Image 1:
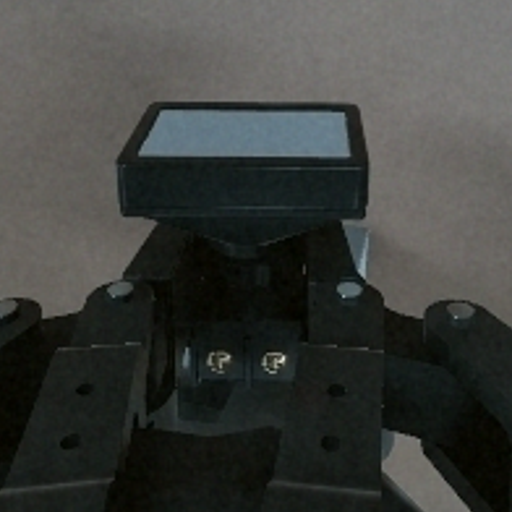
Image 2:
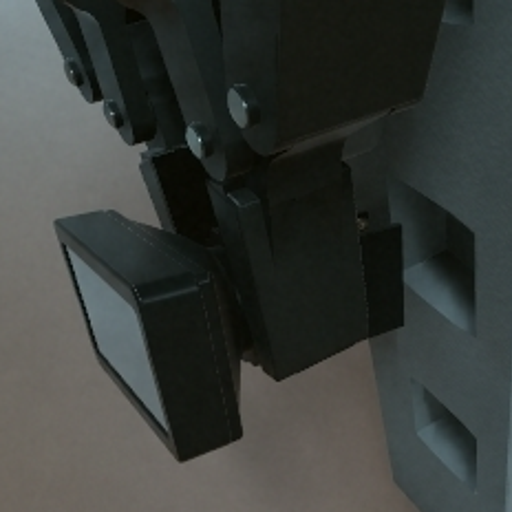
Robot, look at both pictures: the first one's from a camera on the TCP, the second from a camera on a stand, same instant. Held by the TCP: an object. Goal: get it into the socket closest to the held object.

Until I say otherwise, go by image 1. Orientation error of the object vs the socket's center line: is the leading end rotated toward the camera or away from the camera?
Away
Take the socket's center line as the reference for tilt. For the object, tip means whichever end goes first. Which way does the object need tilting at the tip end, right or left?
Left
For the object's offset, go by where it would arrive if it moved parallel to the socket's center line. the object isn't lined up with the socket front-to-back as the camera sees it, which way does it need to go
forward, toward the camera
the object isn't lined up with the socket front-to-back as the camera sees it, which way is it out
back, away from the camera
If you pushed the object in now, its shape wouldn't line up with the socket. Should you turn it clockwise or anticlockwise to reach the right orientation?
Turn it clockwise.
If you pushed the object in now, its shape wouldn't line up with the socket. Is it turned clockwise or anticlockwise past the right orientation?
It's turned anticlockwise past it.
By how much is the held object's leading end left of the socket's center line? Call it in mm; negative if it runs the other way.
-18.3
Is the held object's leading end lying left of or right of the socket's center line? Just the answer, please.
Right
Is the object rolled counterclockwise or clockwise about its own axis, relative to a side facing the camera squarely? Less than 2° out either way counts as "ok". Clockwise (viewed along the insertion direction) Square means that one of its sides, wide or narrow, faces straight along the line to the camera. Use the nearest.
Clockwise
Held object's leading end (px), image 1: [252, 351]
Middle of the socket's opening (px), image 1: [174, 377]
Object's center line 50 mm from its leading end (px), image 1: [248, 166]
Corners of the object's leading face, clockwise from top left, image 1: [205, 317], [307, 319], [307, 390], [190, 388]
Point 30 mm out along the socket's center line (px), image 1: [183, 255]
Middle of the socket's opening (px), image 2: [431, 256]
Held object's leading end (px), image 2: [368, 261]
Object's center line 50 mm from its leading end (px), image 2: [157, 322]
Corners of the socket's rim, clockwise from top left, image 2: [384, 169], [475, 228], [475, 341], [397, 278]
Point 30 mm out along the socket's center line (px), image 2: [307, 320]
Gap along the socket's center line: 5.7 mm
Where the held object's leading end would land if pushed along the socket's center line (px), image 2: [389, 251]
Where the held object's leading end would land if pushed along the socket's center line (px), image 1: [250, 374]
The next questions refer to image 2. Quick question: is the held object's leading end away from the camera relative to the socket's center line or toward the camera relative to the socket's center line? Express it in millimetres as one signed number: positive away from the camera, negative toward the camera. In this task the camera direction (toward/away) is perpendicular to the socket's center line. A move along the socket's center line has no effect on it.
17.7
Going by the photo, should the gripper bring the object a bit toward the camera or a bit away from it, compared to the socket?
A bit toward the camera, 17.7 mm.
